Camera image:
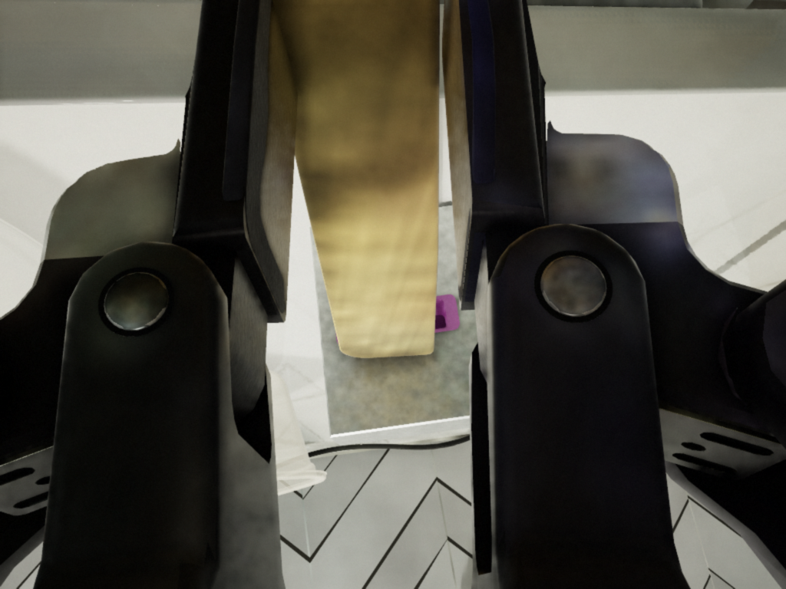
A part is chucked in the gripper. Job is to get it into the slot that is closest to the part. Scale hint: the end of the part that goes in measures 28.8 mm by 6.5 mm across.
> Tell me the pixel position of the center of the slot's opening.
(396, 320)

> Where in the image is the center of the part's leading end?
(386, 348)

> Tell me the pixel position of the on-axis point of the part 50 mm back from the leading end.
(384, 296)

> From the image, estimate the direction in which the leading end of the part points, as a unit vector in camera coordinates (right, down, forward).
[0.00, 0.33, 0.94]

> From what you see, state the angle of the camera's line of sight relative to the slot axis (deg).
17.2°

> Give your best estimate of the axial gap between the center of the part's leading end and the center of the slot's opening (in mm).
1 mm

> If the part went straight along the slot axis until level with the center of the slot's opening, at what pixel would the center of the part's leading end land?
(386, 348)

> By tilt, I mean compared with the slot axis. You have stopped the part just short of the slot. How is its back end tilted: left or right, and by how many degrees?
Right, 4.9°

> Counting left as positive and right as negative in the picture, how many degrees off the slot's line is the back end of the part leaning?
-4.9°

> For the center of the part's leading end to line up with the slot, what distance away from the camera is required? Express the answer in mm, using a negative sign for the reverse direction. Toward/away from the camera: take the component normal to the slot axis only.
8

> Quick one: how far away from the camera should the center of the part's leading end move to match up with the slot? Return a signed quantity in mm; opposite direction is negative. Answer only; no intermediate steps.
8

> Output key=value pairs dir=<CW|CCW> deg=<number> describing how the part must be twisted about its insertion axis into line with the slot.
dir=CCW deg=5.3

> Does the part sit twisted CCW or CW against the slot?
It sits twisted 5.3° CW.

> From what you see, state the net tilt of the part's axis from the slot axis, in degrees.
4.9°
